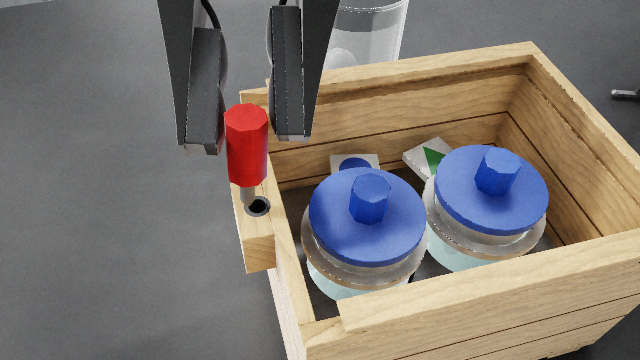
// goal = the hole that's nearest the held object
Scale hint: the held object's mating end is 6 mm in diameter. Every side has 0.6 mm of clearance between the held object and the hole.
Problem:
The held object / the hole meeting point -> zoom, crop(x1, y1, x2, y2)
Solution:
crop(200, 140, 300, 240)
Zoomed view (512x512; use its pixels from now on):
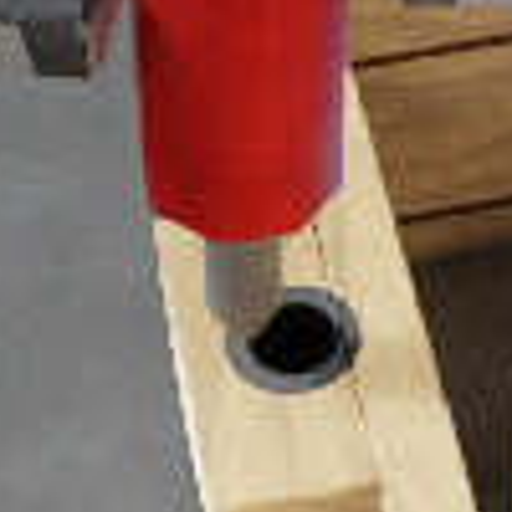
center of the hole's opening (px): x=293, y=338
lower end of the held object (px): x=244, y=326
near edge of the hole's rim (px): x=297, y=375
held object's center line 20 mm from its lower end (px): x=241, y=152
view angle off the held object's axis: 39°
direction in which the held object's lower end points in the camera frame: [-0.10, 0.67, 0.74]
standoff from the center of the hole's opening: 3.1 mm
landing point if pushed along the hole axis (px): x=247, y=350
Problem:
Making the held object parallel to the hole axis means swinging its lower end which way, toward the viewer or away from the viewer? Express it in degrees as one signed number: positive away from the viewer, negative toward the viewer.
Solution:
1
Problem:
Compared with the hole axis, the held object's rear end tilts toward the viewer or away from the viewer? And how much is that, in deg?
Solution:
1° away
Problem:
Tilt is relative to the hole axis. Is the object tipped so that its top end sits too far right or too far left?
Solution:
right
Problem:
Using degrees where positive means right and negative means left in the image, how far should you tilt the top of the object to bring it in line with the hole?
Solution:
-4°
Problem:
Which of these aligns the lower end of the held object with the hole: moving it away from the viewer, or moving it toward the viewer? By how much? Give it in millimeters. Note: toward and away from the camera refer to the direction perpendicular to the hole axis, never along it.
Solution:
0.6 mm away
